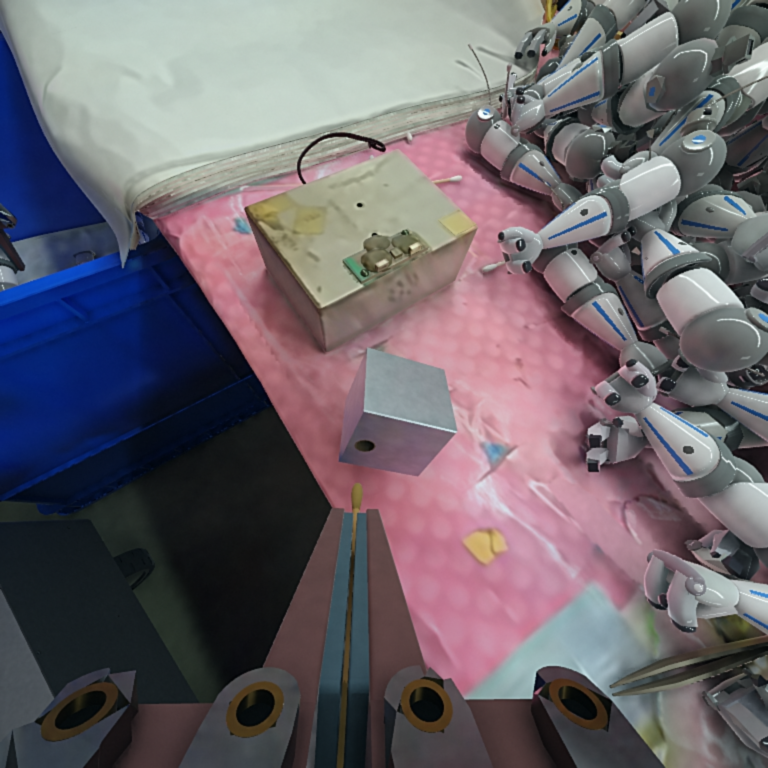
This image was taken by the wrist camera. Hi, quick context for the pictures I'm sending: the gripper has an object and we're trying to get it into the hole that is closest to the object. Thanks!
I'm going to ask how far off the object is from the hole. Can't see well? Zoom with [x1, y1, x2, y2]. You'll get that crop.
[270, 390, 450, 570]
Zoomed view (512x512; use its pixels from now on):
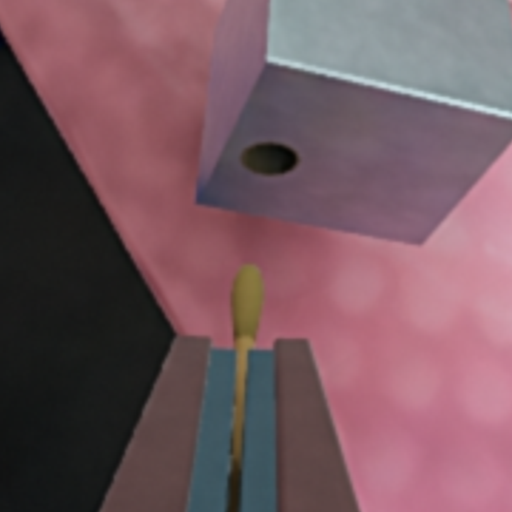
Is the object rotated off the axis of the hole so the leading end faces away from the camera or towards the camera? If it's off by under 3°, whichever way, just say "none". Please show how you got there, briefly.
If it were straight, the object would be seen about 62° from end-on
It's seen about 47° from end-on
Its back end leans 62 - 47 = 15° towards the camera, so its leading end points away from the camera
Answer: Away
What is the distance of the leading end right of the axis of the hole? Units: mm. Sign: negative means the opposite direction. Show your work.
Leading end at [249, 267], hole at [270, 159]
Gap along the axis ≈ 15.7 mm
Pushed straight in, it lands at [254, 178]
Its miss has a component of 14.5 px left
Scale that way ≈ 6.23 px/mm
Offset = 14.5 / 6.23 = 2.3 mm
Answer: -2.3
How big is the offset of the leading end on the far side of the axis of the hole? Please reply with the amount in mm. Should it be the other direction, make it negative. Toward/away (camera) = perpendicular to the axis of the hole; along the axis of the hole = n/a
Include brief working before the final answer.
Leading end at [249, 267], hole at [270, 159]
Gap along the axis ≈ 15.7 mm
Pushed straight in, it lands at [254, 178]
Its miss has a component of 19.9 px away from the camera
Scale that way ≈ 3.52 px/mm
Offset = 19.9 / 3.52 = 5.7 mm
Answer: +5.7
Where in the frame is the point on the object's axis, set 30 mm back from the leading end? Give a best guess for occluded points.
[236, 457]
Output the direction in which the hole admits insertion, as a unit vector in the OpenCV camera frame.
[0.00, -0.70, 0.71]
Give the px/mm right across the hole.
6.3
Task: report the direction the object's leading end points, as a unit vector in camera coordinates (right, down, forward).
[-0.02, -0.48, 0.88]
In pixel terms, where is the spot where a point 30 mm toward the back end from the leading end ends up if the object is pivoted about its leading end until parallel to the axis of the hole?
[236, 488]
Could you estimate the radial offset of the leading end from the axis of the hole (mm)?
6.1 mm
